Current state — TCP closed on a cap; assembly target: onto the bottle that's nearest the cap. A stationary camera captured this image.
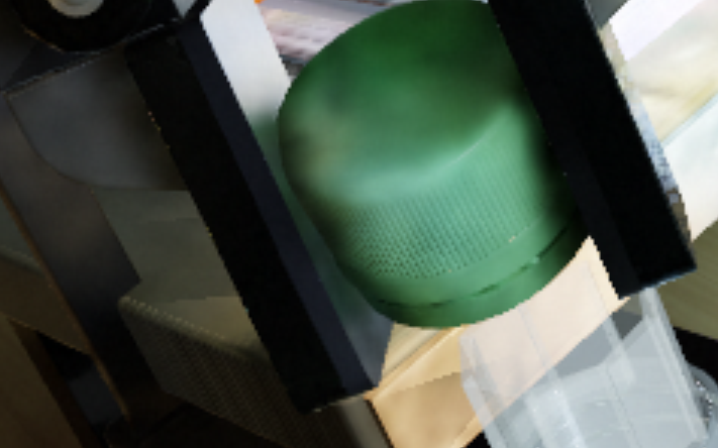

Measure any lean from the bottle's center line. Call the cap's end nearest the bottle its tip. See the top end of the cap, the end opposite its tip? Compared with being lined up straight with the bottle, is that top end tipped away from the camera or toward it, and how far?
Toward the camera, 12.7 degrees.

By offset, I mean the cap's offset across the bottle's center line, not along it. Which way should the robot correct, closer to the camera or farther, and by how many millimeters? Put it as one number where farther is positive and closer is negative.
-5.7 mm

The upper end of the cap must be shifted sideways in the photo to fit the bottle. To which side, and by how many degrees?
Right, 4.5°

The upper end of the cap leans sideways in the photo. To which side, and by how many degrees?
Left, 4.5°

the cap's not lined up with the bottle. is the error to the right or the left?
to the left

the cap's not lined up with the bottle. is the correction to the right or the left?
to the right

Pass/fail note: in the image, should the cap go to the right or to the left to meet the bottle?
To the right
